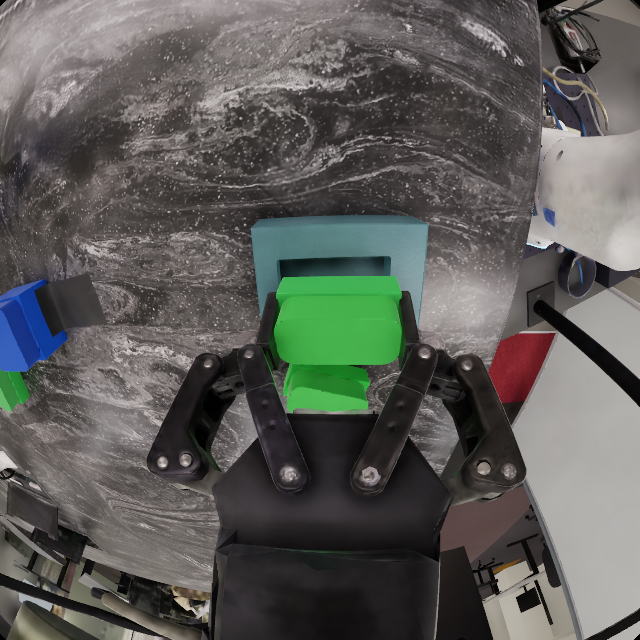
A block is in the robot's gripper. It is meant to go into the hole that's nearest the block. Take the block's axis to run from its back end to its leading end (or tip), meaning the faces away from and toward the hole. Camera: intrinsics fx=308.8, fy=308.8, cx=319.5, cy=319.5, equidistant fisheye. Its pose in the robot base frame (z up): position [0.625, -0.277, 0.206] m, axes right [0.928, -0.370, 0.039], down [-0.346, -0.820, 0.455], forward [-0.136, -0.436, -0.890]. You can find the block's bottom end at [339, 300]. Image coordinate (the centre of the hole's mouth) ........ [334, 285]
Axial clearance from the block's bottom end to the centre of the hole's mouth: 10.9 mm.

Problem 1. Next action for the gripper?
Tilt the block's back end 8° to the right and 6° toward the viewer, pivoting on its leading end. Move the block 5.1 mm toward the viewer. Then push it straight in.
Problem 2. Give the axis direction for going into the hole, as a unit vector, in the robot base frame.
[0.00, 0.00, -1.00]
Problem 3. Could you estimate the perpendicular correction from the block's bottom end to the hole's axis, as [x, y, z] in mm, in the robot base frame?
[-0.1, 5.2, 0.0]
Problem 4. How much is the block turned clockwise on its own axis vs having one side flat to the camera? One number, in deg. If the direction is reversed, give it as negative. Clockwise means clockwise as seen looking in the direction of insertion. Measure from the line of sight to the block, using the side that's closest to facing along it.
-3
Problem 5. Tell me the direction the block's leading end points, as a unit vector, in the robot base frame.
[0.16, 0.09, -0.98]
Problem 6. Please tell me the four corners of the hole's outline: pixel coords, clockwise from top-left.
[276, 259], [391, 256], [388, 310], [280, 314]
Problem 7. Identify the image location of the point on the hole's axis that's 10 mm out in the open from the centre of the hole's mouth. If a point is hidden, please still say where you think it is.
[336, 292]
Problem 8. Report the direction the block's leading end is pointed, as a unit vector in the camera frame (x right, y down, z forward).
[0.08, -0.57, 0.82]
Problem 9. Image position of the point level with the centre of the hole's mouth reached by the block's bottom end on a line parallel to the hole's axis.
[338, 293]
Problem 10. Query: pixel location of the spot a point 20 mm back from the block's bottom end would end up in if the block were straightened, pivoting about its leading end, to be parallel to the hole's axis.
[343, 316]
